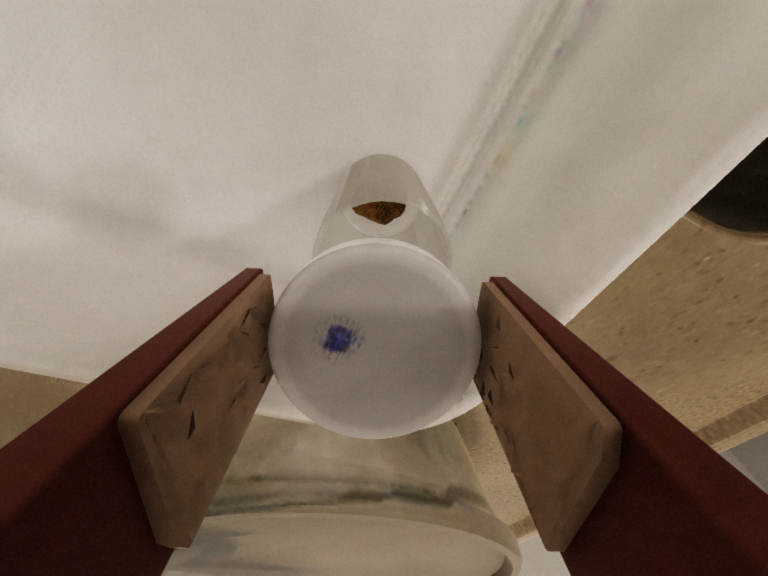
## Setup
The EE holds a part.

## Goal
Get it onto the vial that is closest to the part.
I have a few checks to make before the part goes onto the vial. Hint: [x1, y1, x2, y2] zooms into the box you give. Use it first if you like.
[180, 40, 530, 390]
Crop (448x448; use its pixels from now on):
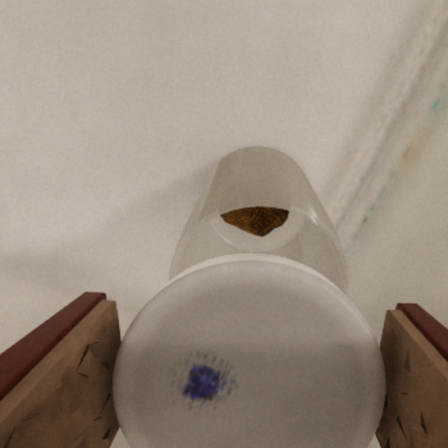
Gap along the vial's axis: 22 mm
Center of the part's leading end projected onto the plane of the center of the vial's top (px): (250, 304)
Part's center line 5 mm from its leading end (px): (250, 387)
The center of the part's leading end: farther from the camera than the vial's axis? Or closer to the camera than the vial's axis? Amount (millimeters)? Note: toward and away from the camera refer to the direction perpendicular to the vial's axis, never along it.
Farther, 4 mm
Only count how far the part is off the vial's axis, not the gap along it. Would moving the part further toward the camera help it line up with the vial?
Yes
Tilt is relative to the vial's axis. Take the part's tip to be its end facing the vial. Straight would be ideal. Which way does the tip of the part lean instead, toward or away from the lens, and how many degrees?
Away from the lens, 21°
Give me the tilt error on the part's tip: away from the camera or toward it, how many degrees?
Away from the camera, 21°
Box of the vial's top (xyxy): [168, 201, 349, 356]
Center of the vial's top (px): (259, 290)
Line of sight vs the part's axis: 24 deg
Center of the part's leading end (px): (250, 375)
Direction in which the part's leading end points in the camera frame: [-0.03, -0.27, 0.96]
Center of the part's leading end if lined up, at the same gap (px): (261, 359)
